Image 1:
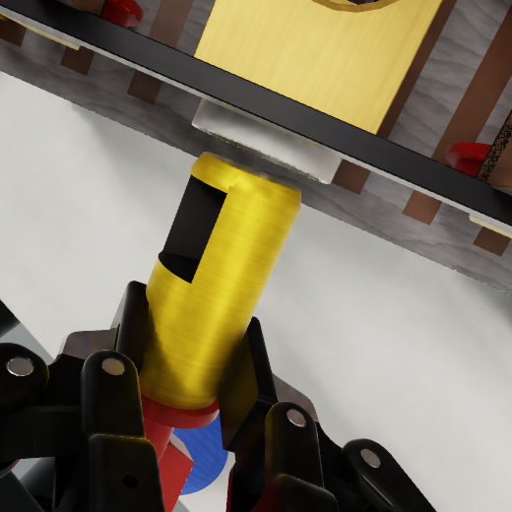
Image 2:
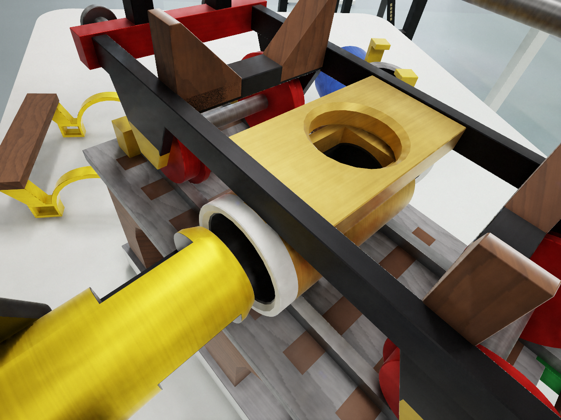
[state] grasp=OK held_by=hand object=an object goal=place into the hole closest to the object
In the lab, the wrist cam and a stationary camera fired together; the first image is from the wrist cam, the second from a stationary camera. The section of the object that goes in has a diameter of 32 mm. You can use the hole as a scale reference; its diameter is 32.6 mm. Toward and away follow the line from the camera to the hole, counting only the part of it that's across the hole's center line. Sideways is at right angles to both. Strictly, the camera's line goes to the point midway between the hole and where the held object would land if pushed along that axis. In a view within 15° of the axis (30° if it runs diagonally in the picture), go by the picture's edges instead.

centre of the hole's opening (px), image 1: x=260, y=153
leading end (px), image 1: x=252, y=170
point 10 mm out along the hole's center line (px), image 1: x=245, y=187
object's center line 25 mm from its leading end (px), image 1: x=218, y=253
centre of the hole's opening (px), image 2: x=236, y=261
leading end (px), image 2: x=223, y=265
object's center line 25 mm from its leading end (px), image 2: x=149, y=321
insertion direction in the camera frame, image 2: [0.73, -0.47, 0.50]
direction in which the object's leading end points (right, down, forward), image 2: [0.71, -0.51, 0.48]
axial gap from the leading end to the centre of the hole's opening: 5.0 mm
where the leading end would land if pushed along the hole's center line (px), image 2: x=236, y=257
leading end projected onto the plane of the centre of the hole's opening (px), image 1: x=260, y=153
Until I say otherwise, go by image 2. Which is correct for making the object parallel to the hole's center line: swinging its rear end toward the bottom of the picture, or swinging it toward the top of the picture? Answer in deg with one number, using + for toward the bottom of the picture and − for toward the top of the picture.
-2
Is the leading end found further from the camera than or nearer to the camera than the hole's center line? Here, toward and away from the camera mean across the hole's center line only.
nearer
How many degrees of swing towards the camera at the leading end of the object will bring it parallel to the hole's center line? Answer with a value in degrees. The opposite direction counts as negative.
-1
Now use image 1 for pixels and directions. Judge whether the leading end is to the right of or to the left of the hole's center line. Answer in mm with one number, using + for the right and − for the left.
0.0
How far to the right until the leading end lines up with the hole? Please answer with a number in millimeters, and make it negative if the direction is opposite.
0.0
